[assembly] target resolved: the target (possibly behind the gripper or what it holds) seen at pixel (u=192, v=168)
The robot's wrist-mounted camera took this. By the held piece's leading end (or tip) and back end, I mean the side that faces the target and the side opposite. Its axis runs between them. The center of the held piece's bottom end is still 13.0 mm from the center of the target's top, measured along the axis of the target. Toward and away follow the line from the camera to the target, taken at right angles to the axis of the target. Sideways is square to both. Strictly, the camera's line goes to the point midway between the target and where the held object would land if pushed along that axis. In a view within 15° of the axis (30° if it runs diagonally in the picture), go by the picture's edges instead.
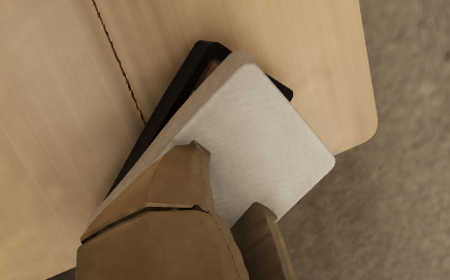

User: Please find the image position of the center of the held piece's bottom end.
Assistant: (210,175)

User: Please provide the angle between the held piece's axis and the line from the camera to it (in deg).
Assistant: 38 degrees

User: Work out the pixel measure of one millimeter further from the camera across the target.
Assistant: 1.6

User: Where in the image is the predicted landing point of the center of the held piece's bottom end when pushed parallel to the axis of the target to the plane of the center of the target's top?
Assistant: (205,164)

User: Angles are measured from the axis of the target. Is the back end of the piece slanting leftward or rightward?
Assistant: It slants leftward.

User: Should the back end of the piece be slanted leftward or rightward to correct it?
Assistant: It should be slanted rightward.

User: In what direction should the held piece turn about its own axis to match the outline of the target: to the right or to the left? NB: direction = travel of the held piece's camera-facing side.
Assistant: Left

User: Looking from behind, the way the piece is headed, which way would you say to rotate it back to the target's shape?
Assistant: Counterclockwise.

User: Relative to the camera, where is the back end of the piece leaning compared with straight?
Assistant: Away from the camera

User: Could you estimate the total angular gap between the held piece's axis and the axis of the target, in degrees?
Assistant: 11 degrees
